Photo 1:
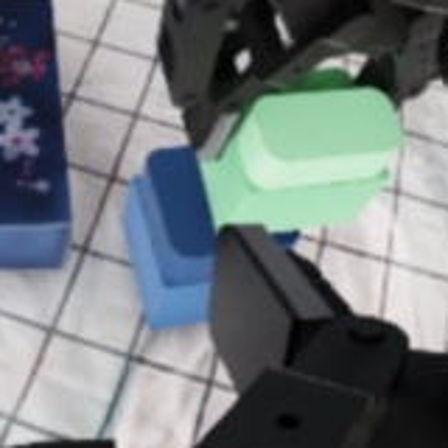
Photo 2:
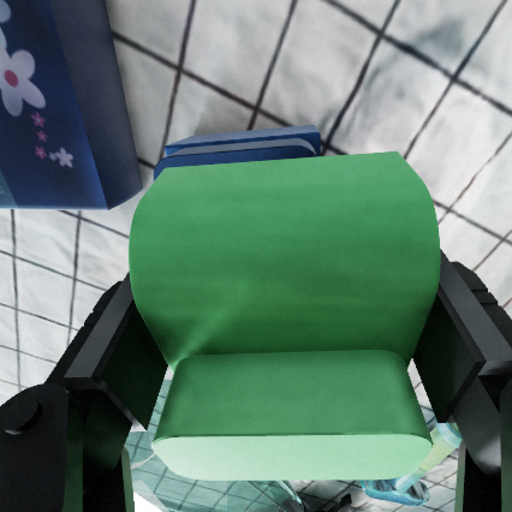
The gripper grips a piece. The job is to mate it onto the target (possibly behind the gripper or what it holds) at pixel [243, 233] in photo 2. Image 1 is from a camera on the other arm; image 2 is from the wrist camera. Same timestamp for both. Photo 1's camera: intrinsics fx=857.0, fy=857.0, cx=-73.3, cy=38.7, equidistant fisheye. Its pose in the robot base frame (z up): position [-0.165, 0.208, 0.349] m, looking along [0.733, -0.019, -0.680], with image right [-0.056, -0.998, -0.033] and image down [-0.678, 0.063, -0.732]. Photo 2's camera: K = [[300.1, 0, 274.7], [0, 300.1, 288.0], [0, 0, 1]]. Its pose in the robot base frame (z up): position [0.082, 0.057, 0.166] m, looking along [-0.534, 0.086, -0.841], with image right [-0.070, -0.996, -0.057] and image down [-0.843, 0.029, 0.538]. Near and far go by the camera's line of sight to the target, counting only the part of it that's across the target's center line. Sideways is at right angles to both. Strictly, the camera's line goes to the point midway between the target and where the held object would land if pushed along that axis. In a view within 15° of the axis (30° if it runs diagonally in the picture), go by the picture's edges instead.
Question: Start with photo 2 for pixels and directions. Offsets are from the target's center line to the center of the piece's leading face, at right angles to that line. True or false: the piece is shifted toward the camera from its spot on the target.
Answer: True
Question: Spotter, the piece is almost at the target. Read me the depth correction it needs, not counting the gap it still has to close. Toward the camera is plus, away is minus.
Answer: -4 mm
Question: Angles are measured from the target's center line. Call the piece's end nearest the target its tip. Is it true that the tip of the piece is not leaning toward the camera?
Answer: No
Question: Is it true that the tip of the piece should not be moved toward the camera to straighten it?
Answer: Yes
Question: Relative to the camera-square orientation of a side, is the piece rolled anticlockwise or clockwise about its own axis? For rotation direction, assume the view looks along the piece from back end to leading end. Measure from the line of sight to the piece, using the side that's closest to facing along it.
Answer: Anticlockwise
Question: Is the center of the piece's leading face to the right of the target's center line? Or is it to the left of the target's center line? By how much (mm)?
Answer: Right, 16 mm
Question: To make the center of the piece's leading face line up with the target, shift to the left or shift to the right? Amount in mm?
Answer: Left, 16 mm
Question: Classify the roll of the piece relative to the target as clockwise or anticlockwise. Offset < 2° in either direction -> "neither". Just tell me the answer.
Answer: neither
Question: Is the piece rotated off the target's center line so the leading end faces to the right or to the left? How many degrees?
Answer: Left, 4°
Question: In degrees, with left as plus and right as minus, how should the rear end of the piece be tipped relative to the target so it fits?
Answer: +4°
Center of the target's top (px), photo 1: (222, 195)
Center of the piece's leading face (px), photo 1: (269, 164)
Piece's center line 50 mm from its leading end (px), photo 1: (311, 98)
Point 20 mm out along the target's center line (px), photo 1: (233, 166)
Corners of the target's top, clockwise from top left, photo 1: (140, 149), (263, 135), (306, 242), (174, 262)
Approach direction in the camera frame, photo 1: [0.03, 0.73, 0.68]
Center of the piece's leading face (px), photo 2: (284, 255)
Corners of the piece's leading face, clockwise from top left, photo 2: (162, 167), (399, 150), (368, 315), (212, 321)
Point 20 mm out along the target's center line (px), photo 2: (235, 256)
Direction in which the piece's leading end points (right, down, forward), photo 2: [0.02, -0.67, 0.74]
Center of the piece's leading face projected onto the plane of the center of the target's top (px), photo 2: (286, 233)
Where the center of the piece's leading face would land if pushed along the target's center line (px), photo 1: (257, 192)
